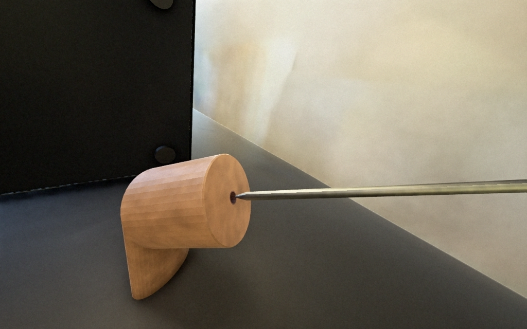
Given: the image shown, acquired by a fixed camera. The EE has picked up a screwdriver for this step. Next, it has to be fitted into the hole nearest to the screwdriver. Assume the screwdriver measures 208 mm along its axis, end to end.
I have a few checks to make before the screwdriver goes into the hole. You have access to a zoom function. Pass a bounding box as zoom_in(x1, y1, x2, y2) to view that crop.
zoom_in(210, 170, 310, 270)
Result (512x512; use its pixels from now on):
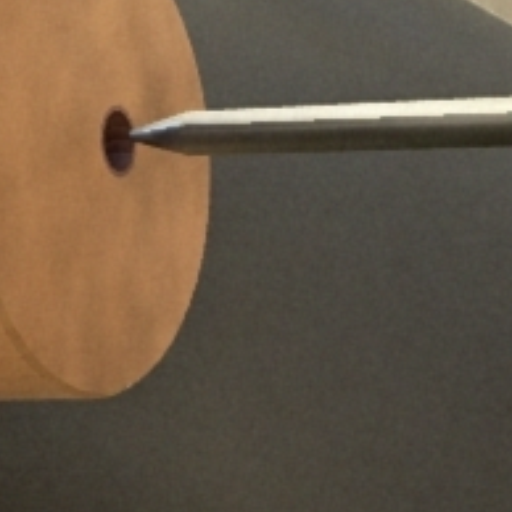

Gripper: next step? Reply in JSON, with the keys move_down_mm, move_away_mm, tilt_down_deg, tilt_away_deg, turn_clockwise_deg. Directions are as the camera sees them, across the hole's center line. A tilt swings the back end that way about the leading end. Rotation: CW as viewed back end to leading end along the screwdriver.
{"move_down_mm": 0.3, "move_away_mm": -1.7, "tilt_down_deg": -4, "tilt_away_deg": 0, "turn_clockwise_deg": 0}
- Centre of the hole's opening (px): (119, 140)
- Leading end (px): (132, 136)
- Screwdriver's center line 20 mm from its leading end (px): (333, 128)

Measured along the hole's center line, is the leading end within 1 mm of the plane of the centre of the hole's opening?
Yes
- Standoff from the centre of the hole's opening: 0.5 mm
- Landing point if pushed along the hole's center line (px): (127, 136)
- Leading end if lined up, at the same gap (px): (123, 140)
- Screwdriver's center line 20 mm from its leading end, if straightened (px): (331, 113)
